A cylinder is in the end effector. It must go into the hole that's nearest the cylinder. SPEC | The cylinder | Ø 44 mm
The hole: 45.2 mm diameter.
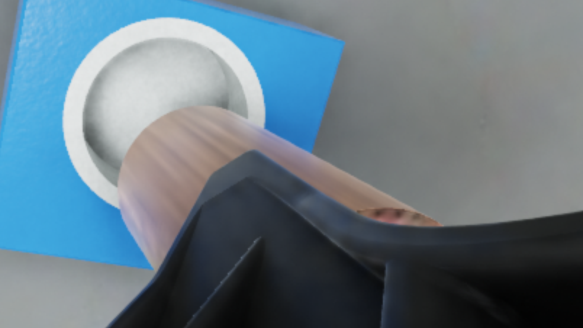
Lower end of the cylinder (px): [198, 186]
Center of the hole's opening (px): [167, 122]
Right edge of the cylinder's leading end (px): [274, 178]
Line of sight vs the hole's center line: 17.5°
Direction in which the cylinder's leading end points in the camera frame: [-0.33, -0.30, 0.89]
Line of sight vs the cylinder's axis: 22.1°
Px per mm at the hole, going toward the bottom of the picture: 3.6
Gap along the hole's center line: 8.0 mm
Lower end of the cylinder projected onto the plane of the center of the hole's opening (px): [192, 177]

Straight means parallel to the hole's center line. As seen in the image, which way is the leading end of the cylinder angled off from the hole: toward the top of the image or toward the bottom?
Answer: bottom

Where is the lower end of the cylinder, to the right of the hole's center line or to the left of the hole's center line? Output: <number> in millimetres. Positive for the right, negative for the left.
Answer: 6.4

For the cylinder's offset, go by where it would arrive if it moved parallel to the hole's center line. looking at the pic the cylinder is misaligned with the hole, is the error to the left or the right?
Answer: to the right

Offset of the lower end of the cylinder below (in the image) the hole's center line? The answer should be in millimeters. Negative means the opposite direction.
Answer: 16.1

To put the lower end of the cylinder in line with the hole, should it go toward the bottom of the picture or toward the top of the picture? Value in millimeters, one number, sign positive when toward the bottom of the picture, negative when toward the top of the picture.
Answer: -16.1
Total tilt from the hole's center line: 5.1°
